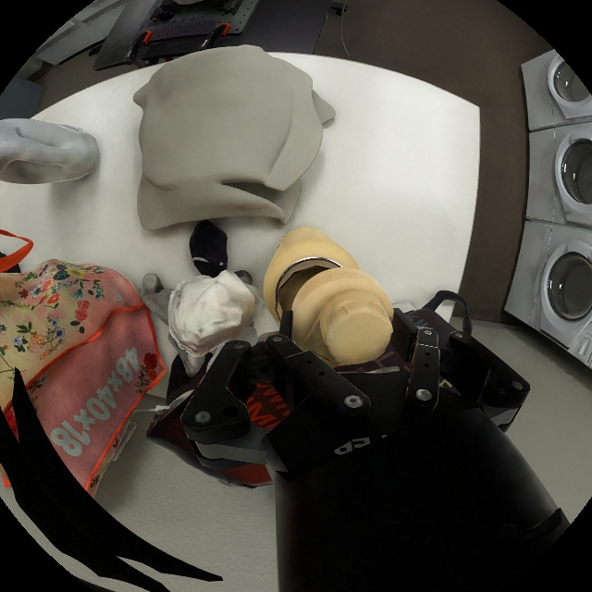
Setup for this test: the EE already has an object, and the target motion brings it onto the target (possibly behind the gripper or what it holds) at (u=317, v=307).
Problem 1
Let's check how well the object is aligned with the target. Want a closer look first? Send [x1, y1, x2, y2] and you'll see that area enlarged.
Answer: [270, 190, 480, 400]
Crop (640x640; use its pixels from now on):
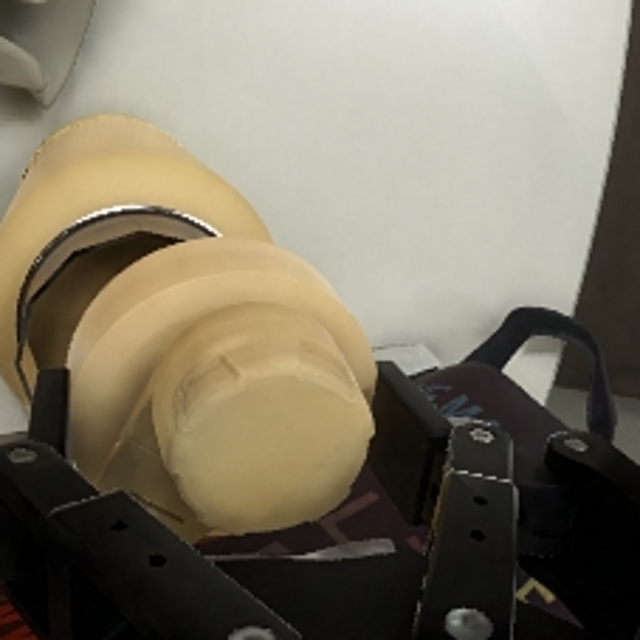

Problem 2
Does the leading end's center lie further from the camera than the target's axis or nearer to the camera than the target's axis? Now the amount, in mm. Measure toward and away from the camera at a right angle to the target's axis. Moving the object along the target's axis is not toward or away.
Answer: 6 mm further

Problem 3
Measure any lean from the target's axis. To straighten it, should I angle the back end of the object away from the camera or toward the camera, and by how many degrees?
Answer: Toward the camera, 8.6 degrees

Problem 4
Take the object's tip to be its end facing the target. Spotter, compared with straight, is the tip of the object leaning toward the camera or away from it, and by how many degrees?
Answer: Toward the camera, 8.6°

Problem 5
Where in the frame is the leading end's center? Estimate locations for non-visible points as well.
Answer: (211, 372)

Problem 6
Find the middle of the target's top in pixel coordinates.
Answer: (145, 358)

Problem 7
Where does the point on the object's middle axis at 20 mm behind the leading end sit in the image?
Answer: (227, 421)

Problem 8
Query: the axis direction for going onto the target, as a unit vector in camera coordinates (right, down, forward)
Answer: [0.00, -0.33, 0.95]

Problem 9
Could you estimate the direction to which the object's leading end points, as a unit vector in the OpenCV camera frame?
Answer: [-0.02, -0.46, 0.89]

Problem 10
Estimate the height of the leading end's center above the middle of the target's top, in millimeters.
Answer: 6

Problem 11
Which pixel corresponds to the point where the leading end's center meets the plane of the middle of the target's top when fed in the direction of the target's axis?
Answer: (207, 362)
